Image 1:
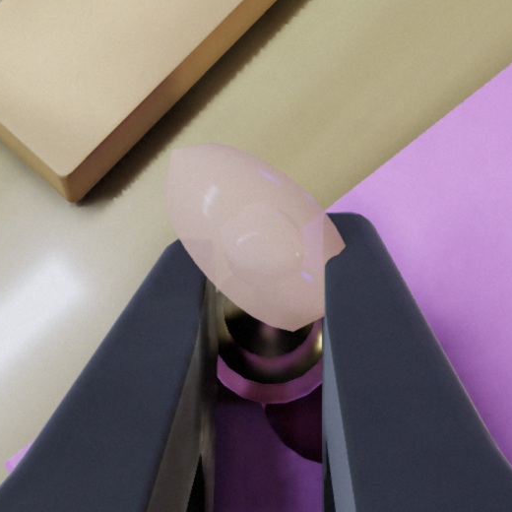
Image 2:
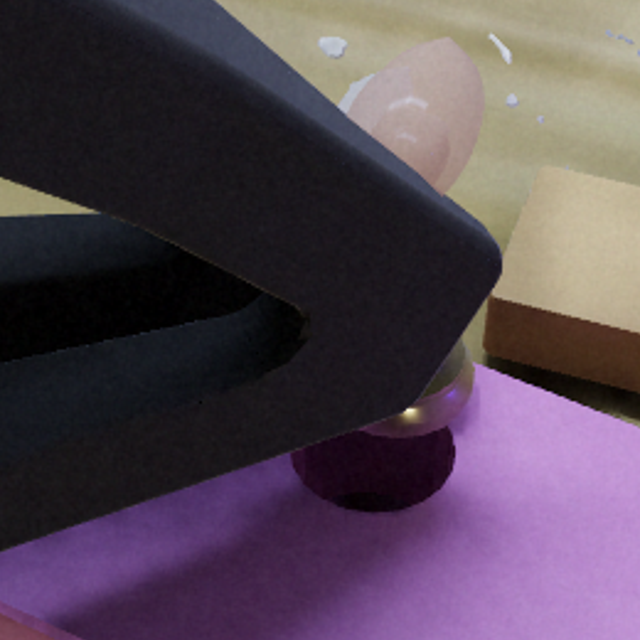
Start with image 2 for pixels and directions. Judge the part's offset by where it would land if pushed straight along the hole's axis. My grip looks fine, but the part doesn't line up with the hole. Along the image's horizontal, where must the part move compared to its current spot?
To the left of it.

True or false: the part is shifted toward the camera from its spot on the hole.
False

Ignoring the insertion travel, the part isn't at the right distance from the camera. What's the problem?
It's too far from the camera.

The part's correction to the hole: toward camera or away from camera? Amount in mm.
Toward camera, 6.3 mm.
